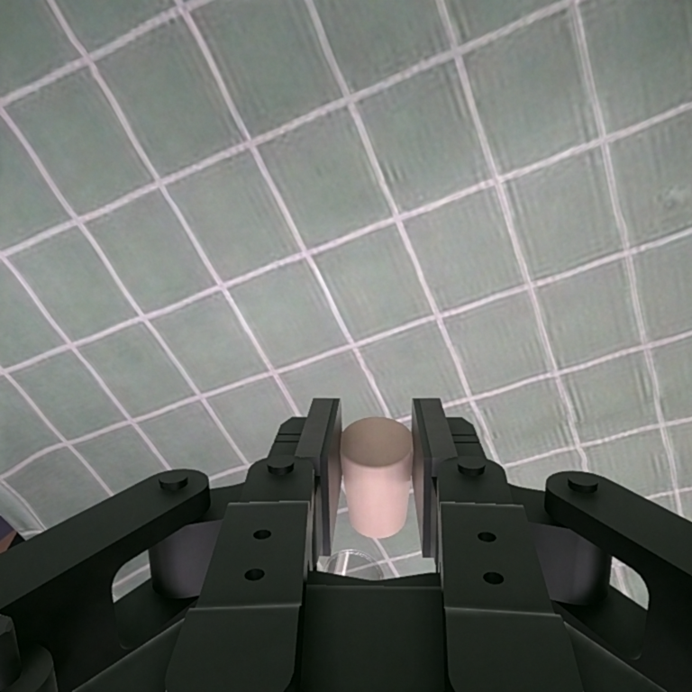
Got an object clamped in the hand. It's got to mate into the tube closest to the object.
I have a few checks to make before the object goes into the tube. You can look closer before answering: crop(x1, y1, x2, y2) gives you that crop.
crop(250, 380, 530, 660)
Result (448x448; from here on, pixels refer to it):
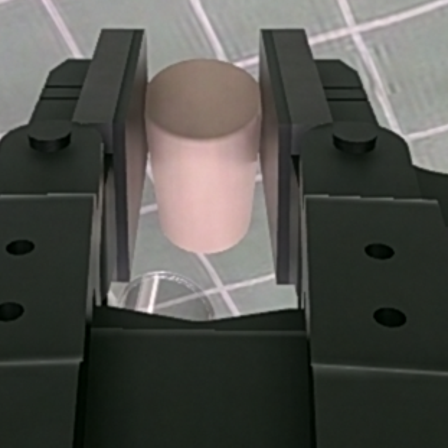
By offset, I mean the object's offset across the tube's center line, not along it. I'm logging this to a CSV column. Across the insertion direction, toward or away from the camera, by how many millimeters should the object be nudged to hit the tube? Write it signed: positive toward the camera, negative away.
-3
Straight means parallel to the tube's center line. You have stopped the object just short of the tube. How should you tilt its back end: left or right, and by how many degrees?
Right, 11°
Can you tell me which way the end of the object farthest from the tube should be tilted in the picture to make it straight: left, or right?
Right
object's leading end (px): (204, 218)
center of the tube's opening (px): (166, 314)
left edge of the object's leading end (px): (160, 210)
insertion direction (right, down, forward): [-0.15, 0.81, 0.56]
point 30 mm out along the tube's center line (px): (194, 208)
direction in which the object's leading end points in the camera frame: [0.04, 0.82, 0.57]
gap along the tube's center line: 31 mm
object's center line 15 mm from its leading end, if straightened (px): (221, 156)
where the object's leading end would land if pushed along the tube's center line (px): (174, 328)
